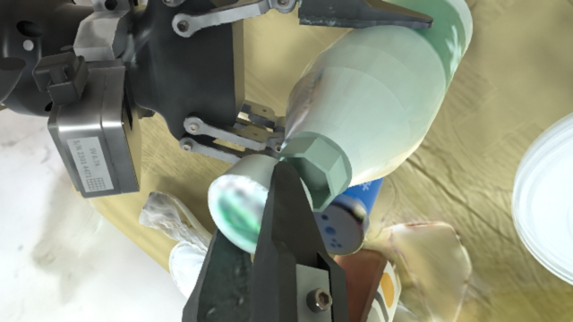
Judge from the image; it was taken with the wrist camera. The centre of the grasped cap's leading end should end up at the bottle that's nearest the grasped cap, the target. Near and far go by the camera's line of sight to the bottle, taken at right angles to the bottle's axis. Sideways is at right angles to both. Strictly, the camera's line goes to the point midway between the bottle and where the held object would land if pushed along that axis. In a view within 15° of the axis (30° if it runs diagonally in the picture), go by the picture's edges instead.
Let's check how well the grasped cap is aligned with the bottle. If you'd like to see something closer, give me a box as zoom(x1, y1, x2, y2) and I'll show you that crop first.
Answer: zoom(210, 100, 390, 280)
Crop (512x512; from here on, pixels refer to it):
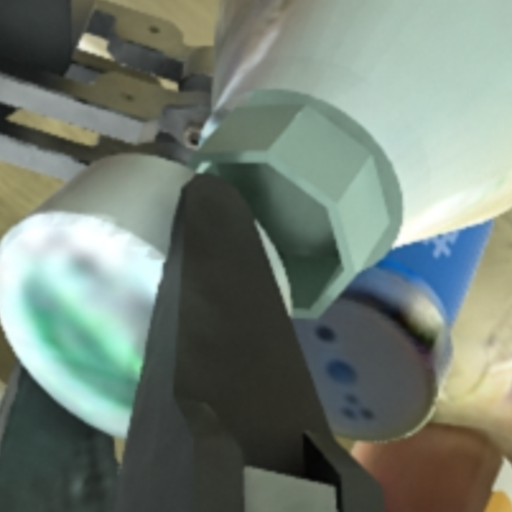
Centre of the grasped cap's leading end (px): [173, 266]
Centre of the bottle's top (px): [256, 237]
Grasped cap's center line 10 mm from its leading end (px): [126, 316]
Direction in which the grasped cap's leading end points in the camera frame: [0.48, -0.48, 0.73]
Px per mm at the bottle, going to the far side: 6.1
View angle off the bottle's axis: 44 deg
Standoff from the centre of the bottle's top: 9.5 mm
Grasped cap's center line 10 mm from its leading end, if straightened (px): [130, 320]
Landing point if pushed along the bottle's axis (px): [210, 221]

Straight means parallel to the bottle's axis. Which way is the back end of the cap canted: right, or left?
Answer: It's canted left.

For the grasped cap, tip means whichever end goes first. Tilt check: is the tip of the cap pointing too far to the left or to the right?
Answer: right
